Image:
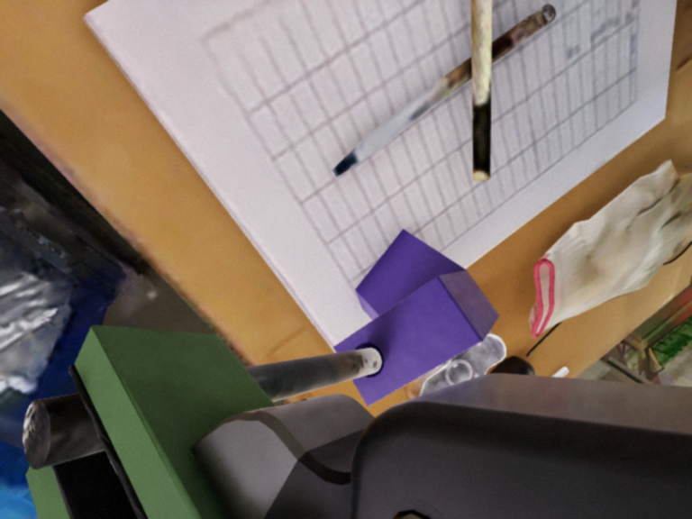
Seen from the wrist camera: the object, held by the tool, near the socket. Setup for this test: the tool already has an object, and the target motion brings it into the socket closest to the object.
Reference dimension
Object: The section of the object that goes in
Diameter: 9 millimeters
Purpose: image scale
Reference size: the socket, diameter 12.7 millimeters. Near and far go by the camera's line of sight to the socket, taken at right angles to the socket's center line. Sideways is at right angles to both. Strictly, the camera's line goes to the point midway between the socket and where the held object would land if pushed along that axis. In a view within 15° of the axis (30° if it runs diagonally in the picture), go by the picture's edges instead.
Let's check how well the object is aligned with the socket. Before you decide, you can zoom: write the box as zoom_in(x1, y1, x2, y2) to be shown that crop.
zoom_in(310, 300, 430, 420)
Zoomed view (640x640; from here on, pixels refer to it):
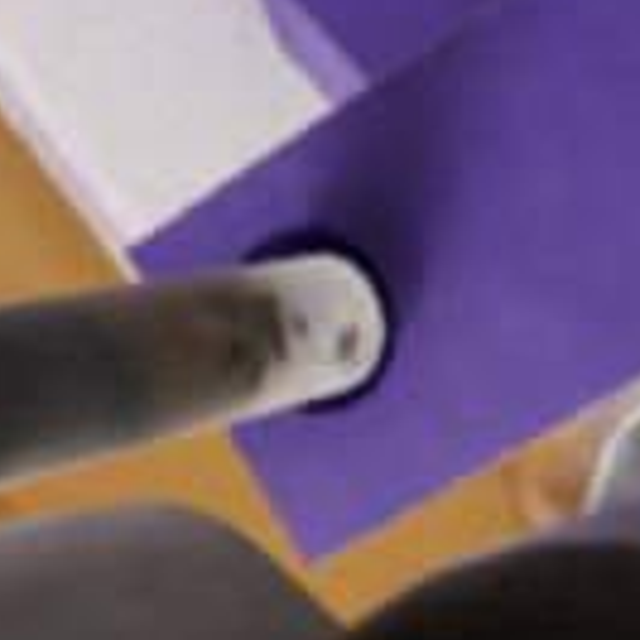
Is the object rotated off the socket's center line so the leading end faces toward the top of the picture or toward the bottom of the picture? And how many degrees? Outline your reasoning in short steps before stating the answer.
Leading end at (324, 322)
30 mm back along its center line: (74, 378)
If it were straight, that would be at (107, 456)
The difference has a component of 84.1 px toward the top of the picture
At about 19.0 px/mm, that's 84.1 / 19.0 = 4.4 mm
Its rear end leans asin(4.4 / 30) = 8° that way, so its leading end points toward the bottom of the picture
=> Down, 8 degrees
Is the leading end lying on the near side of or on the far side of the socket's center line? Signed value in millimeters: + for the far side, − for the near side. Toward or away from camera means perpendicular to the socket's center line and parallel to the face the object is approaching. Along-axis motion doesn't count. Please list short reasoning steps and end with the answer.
Leading end at (324, 322), socket at (310, 319)
Gap along the axis ≈ 2.9 mm
Pushed straight in, it lands at (341, 312)
Its miss has a component of 30.8 px to the near side
Scale that way ≈ 13.04 px/mm
Offset = 30.8 / 13.04 = 2.4 mm
=> -2.4
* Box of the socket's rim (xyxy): [225, 226, 397, 413]
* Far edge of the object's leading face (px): (273, 353)
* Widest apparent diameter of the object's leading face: 139 px
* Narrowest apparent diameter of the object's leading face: 117 px
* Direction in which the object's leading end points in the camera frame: [0.51, 0.12, 0.85]
